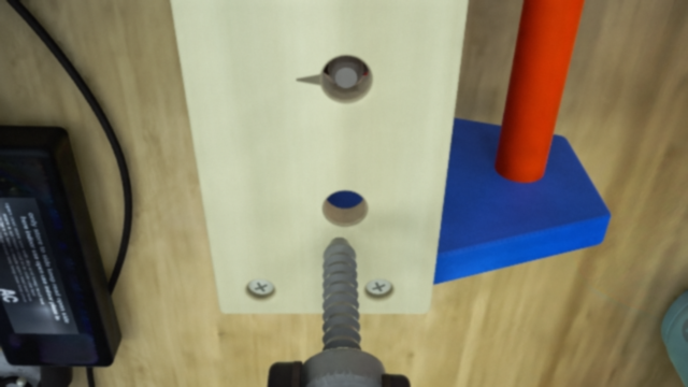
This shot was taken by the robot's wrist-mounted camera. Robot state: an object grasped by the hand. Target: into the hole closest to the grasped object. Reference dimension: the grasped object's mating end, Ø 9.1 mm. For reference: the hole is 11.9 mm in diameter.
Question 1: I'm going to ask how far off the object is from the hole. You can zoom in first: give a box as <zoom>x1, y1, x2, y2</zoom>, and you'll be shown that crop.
<zoom>250, 140, 470, 360</zoom>
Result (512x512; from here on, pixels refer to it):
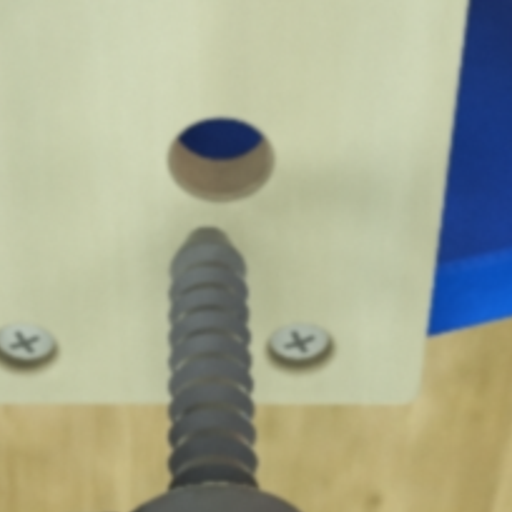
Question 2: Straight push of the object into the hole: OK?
Not yet. Swing the object's tail end 3.9° closer to the camera, pivoting on its leading end. Move the object 1.7 mm right and 4.6 mm closer to the camera. Then guide it straight in.
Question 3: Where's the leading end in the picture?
[207, 243]
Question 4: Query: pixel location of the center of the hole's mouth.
[221, 161]
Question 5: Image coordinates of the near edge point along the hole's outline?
[220, 120]
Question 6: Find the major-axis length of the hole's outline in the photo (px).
99
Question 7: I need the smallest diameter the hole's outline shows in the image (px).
79
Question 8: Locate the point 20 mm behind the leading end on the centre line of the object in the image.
[210, 372]
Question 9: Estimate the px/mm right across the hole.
8.1
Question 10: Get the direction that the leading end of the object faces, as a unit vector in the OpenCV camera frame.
[-0.02, -0.64, 0.77]
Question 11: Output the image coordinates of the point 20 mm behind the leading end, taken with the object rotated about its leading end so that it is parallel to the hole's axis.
[207, 363]
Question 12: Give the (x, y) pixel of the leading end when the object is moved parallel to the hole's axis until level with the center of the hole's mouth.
[207, 190]
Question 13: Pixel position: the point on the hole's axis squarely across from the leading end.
[221, 213]
